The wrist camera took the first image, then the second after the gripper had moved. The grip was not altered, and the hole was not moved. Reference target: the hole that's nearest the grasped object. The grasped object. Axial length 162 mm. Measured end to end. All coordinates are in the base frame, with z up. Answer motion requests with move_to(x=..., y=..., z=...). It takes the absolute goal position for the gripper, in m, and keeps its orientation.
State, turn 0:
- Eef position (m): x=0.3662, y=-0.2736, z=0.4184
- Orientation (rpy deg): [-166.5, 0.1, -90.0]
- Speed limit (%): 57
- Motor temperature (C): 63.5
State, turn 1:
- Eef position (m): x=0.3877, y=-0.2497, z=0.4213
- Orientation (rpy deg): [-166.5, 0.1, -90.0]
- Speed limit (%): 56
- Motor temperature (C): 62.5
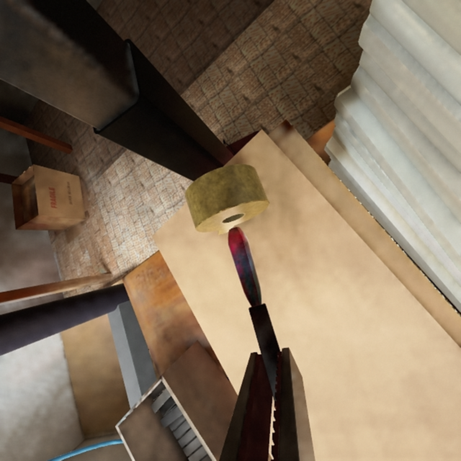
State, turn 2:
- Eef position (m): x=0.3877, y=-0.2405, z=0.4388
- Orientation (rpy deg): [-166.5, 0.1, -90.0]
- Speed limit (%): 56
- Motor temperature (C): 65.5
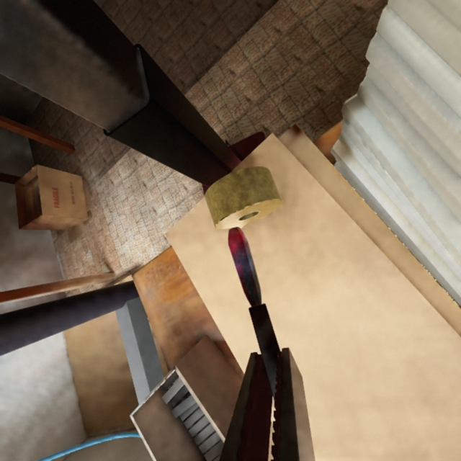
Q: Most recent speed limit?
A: 56%
